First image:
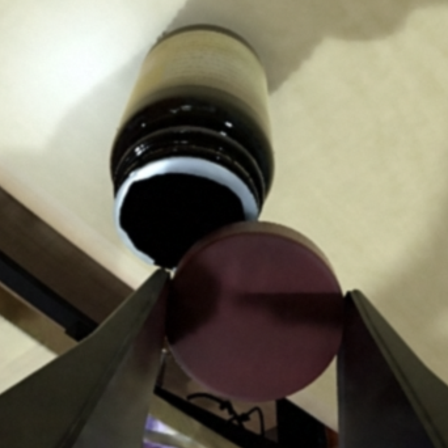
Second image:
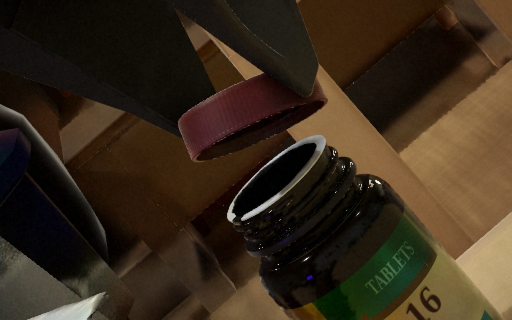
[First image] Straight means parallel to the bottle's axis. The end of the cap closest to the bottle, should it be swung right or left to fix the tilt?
It should be swung left.
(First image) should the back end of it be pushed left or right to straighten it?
right
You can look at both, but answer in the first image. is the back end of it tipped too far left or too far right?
left
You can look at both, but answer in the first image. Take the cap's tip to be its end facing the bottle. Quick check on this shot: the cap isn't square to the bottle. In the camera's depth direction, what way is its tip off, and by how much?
Away from the camera, 27°
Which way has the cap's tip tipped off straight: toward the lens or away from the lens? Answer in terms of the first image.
Away from the lens, by 27°.
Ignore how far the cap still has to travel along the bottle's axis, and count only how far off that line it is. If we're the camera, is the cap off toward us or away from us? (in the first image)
away from us
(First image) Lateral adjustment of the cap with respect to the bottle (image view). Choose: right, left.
Left
